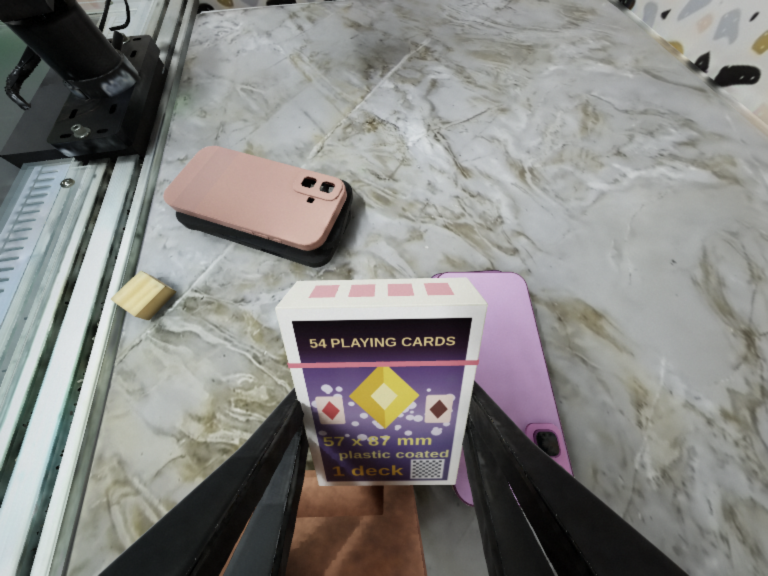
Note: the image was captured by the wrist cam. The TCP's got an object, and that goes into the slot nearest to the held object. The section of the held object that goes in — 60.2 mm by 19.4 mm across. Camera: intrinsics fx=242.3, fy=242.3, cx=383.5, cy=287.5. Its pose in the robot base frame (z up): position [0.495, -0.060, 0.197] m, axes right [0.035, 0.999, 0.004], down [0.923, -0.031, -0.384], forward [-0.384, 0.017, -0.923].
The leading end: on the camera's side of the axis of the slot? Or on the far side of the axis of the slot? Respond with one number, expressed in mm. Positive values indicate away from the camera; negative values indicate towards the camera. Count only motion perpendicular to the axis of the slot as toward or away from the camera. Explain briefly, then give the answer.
Leading end at (386, 462), slot at (313, 495)
Gap along the axis ≈ 13.5 mm
Pushed straight in, it lands at (387, 492)
Its miss has a component of 8.4 px towards the camera
Scale that way ≈ 1.57 px/mm
Offset = 8.4 / 1.57 = 5.4 mm
Answer: -5.4
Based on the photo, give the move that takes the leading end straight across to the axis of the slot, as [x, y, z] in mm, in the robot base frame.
[-0.2, -34.8, -0.7]
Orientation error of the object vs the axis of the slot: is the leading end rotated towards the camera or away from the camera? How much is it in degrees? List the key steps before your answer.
If it were straight, the object would be seen about 60° from end-on
It's seen about 29° from end-on
Its back end leans 60 - 29 = 31° towards the camera, so its leading end points away from the camera
Answer: 31 deg away
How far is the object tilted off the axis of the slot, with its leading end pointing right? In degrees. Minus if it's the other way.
4
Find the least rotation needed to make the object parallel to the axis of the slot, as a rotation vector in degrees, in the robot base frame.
[0, -31, 0]
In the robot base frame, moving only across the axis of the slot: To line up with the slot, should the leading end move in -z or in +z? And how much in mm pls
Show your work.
Move right ≈ -34.3 mm, along [-0.04, 0.99, -0.13]
Move away from the camera ≈ 5.4 mm, along [-0.29, -0.13, -0.95]
z: -34.3 × -0.13 + 5.4 × -0.95 = -0.7 mm
Answer: 0.7 mm -z
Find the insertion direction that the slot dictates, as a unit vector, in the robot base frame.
[0.96, 0.00, -0.29]
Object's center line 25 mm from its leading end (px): (385, 427)
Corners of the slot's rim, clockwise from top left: (257, 479), (383, 475), (383, 515), (227, 519)
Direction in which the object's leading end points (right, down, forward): [0.02, 0.91, 0.42]
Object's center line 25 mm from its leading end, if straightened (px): (385, 407)
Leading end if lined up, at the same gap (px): (313, 464)
